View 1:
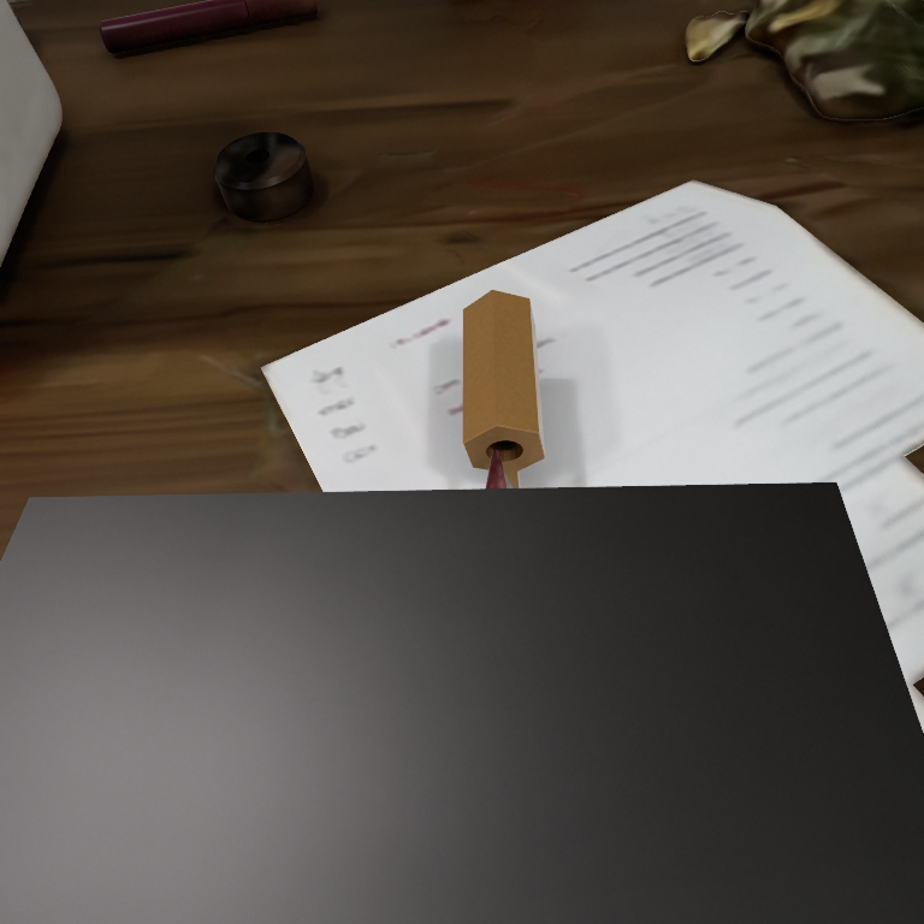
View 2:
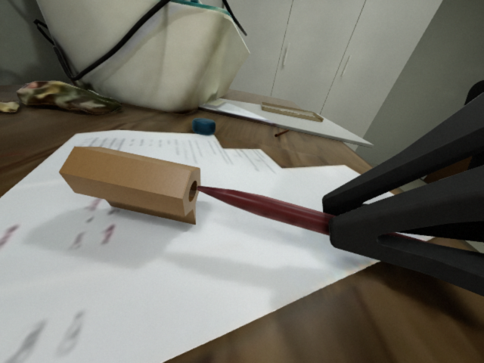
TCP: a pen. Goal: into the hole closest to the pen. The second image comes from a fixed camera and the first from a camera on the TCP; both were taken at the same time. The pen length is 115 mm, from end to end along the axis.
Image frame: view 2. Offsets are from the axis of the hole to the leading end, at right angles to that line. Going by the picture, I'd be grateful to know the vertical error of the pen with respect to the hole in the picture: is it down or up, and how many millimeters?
Up, 2.0 mm
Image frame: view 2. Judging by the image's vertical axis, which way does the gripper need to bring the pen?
Down
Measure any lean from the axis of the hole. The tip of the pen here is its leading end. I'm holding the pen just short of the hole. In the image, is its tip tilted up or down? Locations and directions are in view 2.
Up
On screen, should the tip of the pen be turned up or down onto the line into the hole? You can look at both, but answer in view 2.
down
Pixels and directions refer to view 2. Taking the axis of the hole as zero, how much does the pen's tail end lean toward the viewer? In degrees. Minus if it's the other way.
-1.3
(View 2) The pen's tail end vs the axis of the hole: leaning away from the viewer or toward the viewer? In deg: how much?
Away, 1.3 degrees
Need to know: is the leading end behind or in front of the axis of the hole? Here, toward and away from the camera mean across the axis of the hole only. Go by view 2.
In front
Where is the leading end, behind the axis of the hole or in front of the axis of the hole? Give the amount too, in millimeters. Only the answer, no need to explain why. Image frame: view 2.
In front, 4.6 mm
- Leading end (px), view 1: (496, 449)
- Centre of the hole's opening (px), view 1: (504, 451)
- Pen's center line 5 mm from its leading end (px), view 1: (496, 465)
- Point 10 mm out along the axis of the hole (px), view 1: (505, 481)
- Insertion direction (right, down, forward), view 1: [0.00, -0.83, 0.56]
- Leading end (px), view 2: (196, 187)
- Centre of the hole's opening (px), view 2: (193, 191)
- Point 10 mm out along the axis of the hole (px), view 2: (213, 195)
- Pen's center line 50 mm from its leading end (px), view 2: (304, 217)
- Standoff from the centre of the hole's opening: 2.5 mm
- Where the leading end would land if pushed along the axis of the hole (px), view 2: (191, 186)
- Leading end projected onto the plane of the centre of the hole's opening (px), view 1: (495, 442)
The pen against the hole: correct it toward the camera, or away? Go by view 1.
away
